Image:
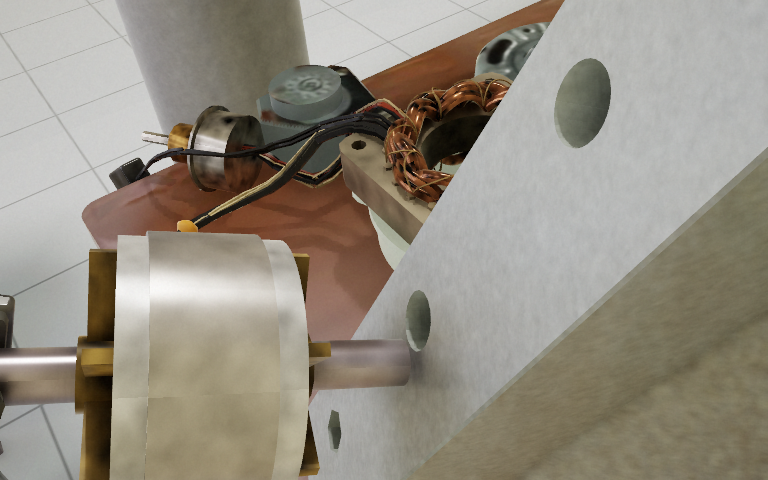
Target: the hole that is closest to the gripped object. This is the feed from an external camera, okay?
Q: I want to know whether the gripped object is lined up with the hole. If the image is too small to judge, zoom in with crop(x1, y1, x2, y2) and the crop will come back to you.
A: crop(210, 230, 460, 480)
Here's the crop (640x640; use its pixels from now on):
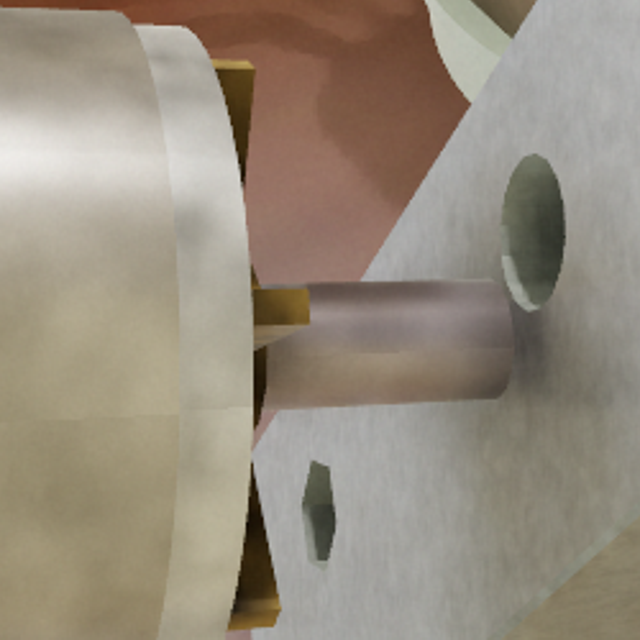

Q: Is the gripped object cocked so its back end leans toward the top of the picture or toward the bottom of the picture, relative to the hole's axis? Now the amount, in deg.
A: 2 deg down

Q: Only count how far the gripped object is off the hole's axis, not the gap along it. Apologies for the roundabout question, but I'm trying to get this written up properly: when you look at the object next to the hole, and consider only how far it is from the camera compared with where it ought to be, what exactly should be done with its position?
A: Move it closer to the camera

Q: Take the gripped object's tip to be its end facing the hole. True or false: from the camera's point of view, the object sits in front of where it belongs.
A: False
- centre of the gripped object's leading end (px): (490, 339)
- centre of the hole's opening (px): (531, 231)
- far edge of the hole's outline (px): (499, 233)
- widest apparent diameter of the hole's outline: 159 px
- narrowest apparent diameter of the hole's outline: 65 px
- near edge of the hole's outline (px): (565, 230)
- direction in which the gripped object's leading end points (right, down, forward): [0.93, 0.03, 0.36]
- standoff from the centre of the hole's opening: 2 mm
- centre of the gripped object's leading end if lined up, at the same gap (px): (504, 231)
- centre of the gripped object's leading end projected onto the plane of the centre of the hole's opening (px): (517, 339)
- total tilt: 2 deg
